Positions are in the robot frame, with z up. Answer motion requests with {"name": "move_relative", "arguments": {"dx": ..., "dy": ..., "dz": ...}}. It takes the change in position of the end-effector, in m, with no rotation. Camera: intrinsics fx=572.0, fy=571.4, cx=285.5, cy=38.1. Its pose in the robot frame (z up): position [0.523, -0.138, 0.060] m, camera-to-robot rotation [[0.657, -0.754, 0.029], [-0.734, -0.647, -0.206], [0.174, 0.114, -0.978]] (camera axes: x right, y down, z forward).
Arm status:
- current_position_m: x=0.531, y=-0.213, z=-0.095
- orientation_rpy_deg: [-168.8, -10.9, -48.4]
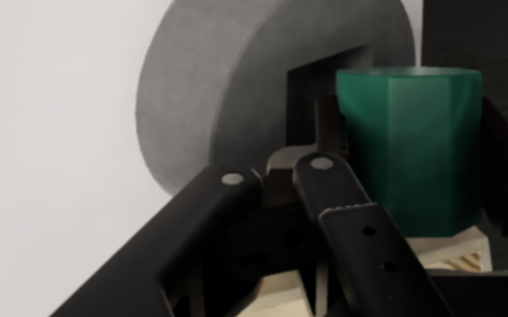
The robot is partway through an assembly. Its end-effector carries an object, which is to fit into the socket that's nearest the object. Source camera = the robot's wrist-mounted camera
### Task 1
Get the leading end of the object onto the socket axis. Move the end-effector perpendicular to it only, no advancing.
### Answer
{"name": "move_relative", "arguments": {"dx": 0.002, "dy": 0.001, "dz": 0.000}}
